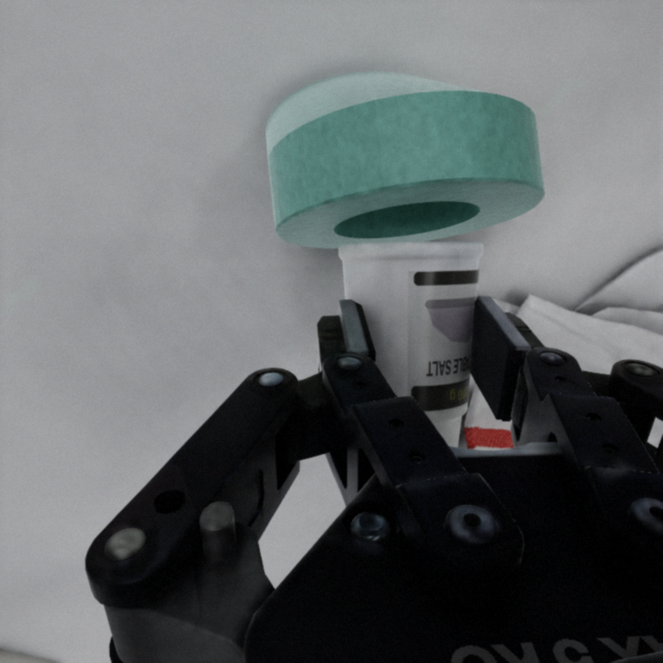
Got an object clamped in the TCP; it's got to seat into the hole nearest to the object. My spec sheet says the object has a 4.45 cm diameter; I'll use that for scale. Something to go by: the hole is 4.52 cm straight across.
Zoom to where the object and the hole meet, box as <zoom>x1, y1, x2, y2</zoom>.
<zoom>250, 150, 530, 430</zoom>
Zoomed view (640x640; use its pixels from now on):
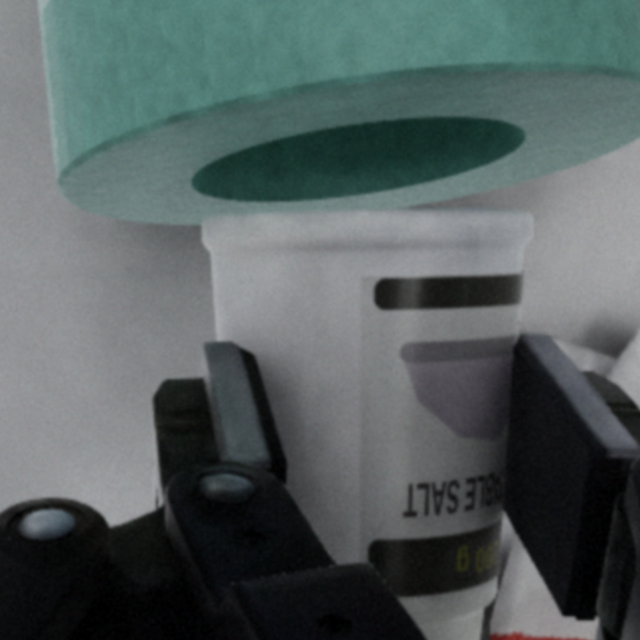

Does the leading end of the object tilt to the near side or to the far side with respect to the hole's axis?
near side

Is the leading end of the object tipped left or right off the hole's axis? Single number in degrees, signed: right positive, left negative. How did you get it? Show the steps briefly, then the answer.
Leading end at [364, 210]
30 mm back along its center line: [361, 428]
If it were straight, that would be at [388, 430]
The difference has a component of 27.7 px left
At about 7.36 px/mm, that's 27.7 / 7.36 = 3.8 mm
Its tail end leans asin(3.8 / 30) = 7° that way, so its leading end points right
Answer: 7

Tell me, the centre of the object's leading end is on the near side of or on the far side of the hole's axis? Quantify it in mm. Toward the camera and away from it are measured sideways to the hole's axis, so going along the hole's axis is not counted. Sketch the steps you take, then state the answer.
Leading end at [364, 210], hole at [355, 164]
Gap along the axis ≈ 6.4 mm
Pushed straight in, it lands at [359, 164]
Its miss has a component of 0.4 px to the far side
Scale that way ≈ 1.54 px/mm
Offset = 0.4 / 1.54 = 0.3 mm
Answer: 0.3 mm to the far side
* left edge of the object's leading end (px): [203, 212]
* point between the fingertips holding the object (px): [362, 407]
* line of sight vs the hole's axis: 78 degrees
